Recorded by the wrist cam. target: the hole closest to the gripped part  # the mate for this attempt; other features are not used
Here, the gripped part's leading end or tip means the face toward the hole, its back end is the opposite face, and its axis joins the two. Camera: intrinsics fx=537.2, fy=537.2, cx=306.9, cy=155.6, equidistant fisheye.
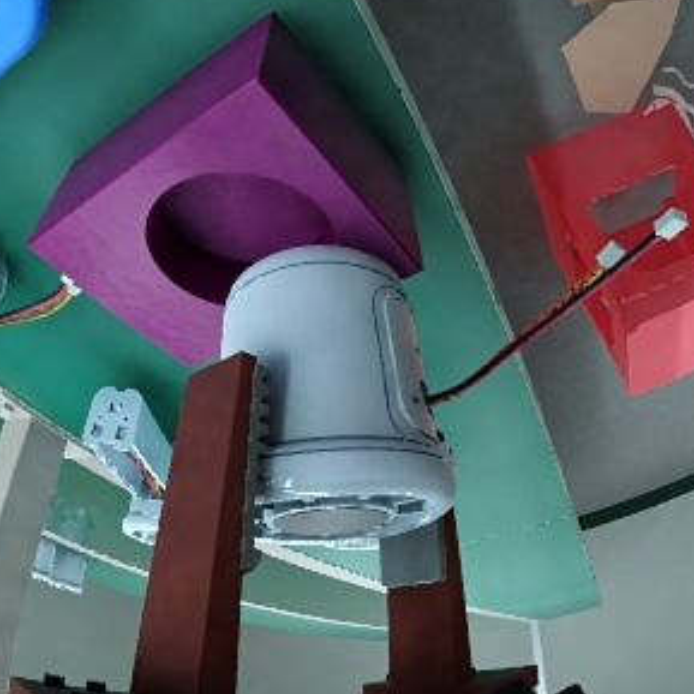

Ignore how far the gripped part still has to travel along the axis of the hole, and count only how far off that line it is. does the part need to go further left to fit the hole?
yes
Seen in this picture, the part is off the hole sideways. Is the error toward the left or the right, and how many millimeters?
Toward the right, 22.2 mm
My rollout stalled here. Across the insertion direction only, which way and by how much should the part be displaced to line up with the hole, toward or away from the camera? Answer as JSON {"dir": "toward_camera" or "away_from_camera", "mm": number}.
{"dir": "toward_camera", "mm": 13.7}
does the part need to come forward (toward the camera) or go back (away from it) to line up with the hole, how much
forward, 13.7 mm
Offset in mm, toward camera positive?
-13.7 mm
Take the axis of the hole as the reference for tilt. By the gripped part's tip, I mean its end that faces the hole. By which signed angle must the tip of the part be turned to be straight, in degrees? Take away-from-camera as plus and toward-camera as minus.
+2°
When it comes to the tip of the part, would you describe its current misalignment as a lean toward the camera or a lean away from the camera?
Toward
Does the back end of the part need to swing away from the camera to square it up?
No
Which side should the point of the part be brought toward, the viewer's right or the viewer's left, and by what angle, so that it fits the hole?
The viewer's right, 4°
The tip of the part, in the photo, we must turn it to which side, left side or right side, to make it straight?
right
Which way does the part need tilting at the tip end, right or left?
Right
